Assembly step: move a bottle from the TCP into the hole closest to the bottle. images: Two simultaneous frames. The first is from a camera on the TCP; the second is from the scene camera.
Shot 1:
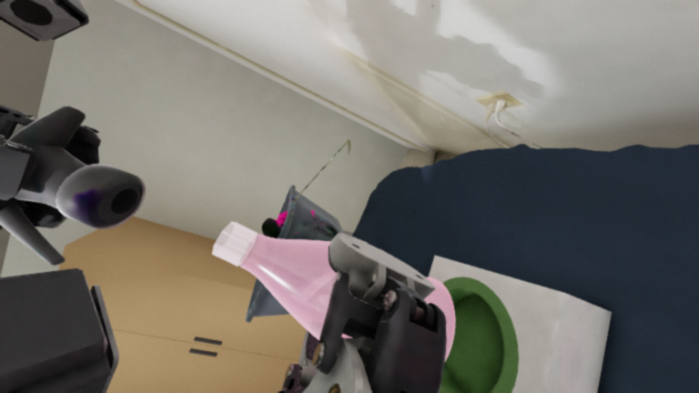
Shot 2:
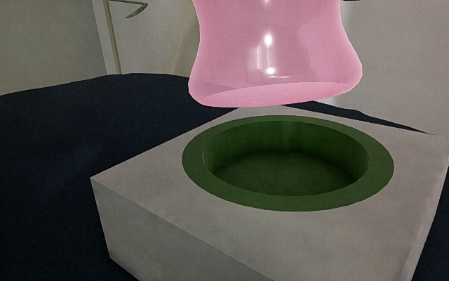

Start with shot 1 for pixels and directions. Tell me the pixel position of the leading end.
(425, 327)
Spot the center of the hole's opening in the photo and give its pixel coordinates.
(458, 338)
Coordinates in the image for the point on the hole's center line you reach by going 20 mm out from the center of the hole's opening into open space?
(436, 332)
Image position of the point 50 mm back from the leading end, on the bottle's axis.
(364, 300)
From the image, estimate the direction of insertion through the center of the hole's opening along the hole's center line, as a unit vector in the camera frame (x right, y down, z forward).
[0.89, 0.37, 0.27]
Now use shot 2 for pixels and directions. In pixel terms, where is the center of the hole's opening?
(282, 150)
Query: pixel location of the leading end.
(272, 92)
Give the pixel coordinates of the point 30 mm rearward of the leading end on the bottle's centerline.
(267, 16)
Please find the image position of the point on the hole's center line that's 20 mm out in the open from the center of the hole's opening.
(283, 106)
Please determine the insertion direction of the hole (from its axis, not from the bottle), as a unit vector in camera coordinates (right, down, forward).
[0.04, 0.91, 0.42]
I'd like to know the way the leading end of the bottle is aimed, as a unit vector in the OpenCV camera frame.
[0.11, 0.96, 0.26]
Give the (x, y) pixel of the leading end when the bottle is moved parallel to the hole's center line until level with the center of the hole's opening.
(271, 147)
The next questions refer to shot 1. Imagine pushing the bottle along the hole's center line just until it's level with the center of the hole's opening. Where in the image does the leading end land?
(453, 335)
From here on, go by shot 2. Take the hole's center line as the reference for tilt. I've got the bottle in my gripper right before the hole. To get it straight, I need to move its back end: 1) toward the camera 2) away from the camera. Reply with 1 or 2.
1
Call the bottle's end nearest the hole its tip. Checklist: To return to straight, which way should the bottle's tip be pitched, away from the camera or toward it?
The tip should be pitched 8.8° away from the camera.
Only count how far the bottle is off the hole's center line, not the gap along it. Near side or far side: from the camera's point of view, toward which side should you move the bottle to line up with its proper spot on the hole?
Near side
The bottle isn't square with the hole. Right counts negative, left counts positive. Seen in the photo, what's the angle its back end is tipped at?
5.3°
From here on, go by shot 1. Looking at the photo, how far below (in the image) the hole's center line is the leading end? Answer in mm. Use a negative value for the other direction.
-0.8
